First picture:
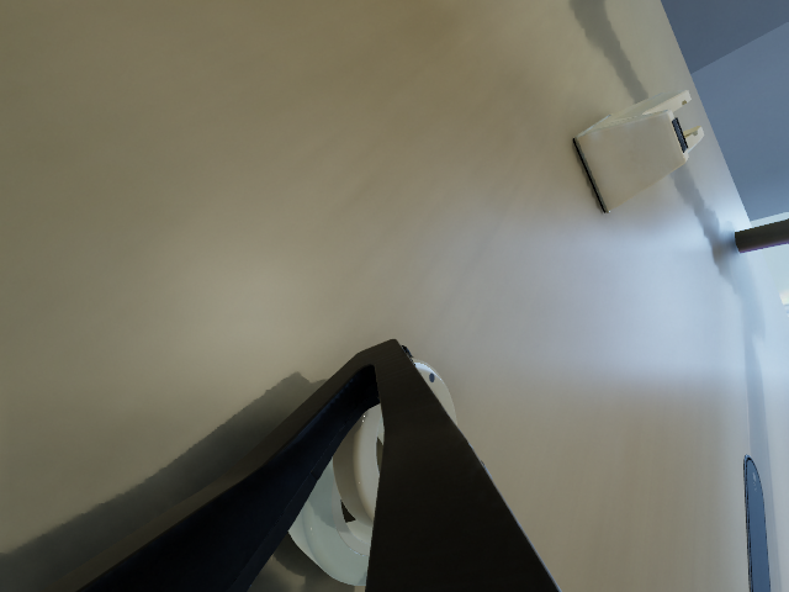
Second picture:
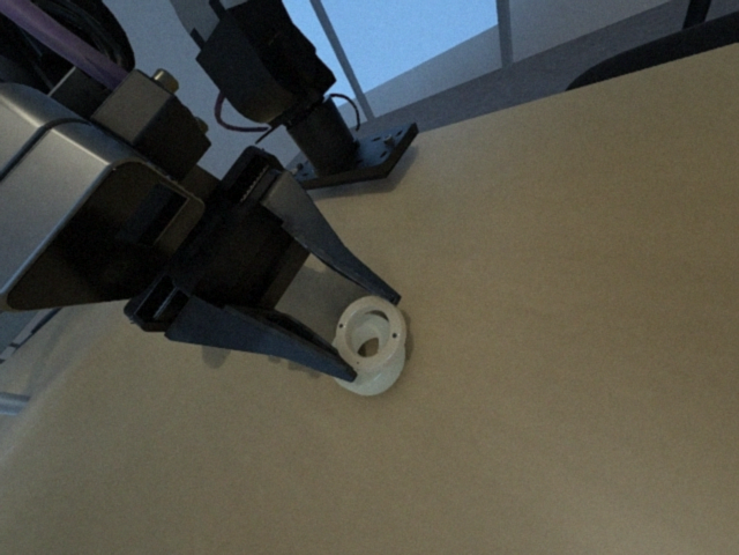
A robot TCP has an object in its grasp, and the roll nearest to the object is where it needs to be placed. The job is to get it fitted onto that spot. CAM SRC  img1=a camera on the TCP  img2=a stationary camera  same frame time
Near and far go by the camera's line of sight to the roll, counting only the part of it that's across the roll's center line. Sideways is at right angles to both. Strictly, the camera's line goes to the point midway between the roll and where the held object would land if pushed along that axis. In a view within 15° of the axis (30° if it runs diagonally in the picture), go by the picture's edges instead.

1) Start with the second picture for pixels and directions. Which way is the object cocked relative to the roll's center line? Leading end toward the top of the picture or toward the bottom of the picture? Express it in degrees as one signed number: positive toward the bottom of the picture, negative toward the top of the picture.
-8
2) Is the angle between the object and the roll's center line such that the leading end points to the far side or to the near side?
Far side
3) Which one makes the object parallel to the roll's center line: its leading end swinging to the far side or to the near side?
Near side
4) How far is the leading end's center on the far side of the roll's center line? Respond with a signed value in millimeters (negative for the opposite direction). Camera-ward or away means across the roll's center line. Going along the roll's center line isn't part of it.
-6.7
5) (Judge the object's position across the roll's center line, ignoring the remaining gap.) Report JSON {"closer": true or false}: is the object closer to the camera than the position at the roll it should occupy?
{"closer": true}
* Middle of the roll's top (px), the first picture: (385, 485)
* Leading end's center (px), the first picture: (390, 438)
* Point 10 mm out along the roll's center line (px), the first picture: (410, 495)
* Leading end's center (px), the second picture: (373, 333)
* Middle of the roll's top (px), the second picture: (358, 347)
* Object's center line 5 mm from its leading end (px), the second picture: (368, 331)
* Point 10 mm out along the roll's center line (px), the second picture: (349, 340)
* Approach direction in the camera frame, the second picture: [0.49, 0.57, 0.66]
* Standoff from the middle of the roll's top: 5.2 mm
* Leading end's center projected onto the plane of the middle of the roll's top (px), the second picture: (377, 337)
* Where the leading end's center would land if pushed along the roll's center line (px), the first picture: (378, 435)
